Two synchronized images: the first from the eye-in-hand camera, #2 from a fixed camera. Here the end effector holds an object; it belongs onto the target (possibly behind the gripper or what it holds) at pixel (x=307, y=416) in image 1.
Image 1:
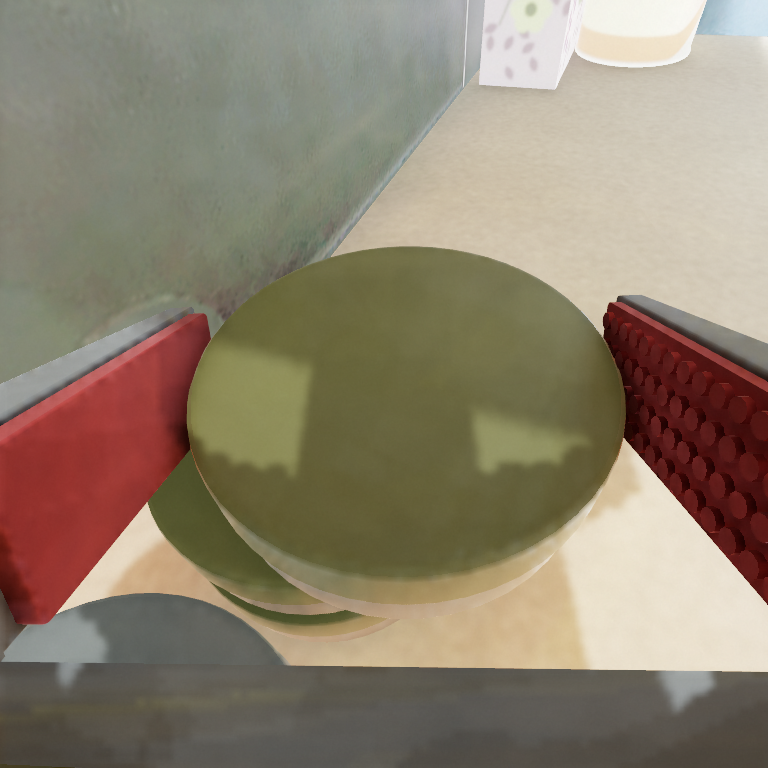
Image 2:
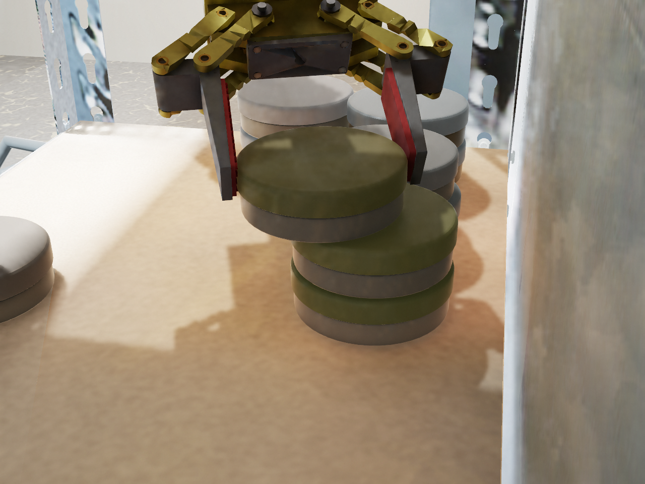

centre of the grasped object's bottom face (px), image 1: (403, 438)
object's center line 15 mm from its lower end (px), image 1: (402, 395)
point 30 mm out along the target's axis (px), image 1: (278, 322)
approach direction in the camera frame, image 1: [0.07, 0.65, 0.76]
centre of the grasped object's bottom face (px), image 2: (322, 205)
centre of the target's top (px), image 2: (373, 211)
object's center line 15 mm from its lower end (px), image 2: (321, 176)
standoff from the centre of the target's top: 0.13 cm
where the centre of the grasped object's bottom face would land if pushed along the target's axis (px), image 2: (322, 207)
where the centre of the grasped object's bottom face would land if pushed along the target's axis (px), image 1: (403, 442)

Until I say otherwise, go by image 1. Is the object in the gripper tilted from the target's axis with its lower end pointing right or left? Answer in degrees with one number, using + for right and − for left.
-1.2

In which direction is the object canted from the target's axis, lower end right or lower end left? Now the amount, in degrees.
1.2° left

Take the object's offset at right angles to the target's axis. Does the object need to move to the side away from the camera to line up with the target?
Yes

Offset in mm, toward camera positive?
12.7 mm

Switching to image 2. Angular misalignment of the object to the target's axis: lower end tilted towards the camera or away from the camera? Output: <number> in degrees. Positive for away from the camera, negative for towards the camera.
+1.3
